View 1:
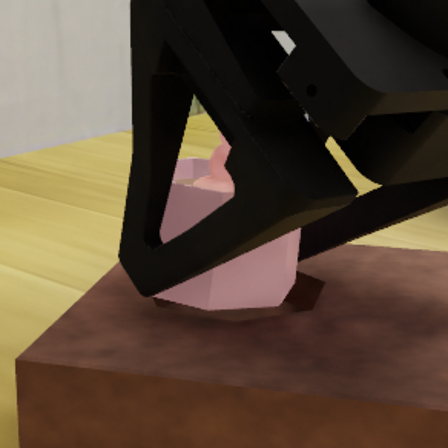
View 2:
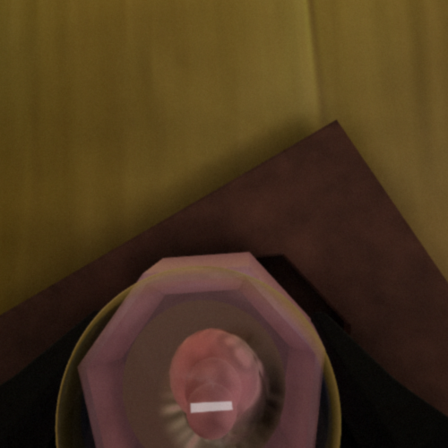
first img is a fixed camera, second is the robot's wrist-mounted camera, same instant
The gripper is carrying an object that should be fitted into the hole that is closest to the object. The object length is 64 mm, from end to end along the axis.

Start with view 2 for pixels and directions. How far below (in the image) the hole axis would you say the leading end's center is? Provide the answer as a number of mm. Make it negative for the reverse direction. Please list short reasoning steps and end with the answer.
Leading end at (212, 348), hole at (244, 358)
Gap along the axis ≈ 2.5 mm
Pushed straight in, it lands at (213, 347)
Its miss has a component of 10.3 px toward the top of the picture
Scale that way ≈ 4.34 px/mm
Offset = 10.3 / 4.34 = 2.4 mm
Answer: -2.4
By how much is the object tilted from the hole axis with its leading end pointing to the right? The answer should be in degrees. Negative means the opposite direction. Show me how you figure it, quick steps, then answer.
Leading end at (212, 348)
50 mm back along its center line: (203, 405)
If it were straight, that would be at (175, 391)
The difference has a component of 27.7 px to the right
At about 6.87 px/mm, that's 27.7 / 6.87 = 4.0 mm
Its rear end leans asin(4.0 / 50) = 5° that way, so its leading end points to the left
Answer: -5
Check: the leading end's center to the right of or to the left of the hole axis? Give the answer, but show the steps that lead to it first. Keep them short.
Leading end at (212, 348), hole at (244, 358)
Gap along the axis ≈ 2.5 mm
Pushed straight in, it lands at (213, 347)
Its miss has a component of 31.2 px to the left
Scale that way ≈ 4.08 px/mm
Offset = 31.2 / 4.08 = 7.6 mm
Answer: left
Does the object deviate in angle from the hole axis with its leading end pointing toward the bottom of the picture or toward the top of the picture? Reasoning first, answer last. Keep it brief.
Leading end at (212, 348)
50 mm back along its center line: (203, 405)
If it were straight, that would be at (175, 391)
The difference has a component of 13.3 px toward the bottom of the picture
At about 7.53 px/mm, that's 13.3 / 7.53 = 1.8 mm
Its rear end leans asin(1.8 / 50) = 2° that way, so its leading end points toward the top of the picture
Answer: up
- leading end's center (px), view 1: (209, 283)
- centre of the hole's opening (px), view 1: (234, 287)
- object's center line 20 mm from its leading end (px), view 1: (216, 214)
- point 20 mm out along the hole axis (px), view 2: (240, 372)
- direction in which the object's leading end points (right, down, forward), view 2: [0.02, 0.20, 0.98]
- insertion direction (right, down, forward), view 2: [0.10, 0.24, 0.97]
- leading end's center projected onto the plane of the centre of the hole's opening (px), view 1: (209, 291)
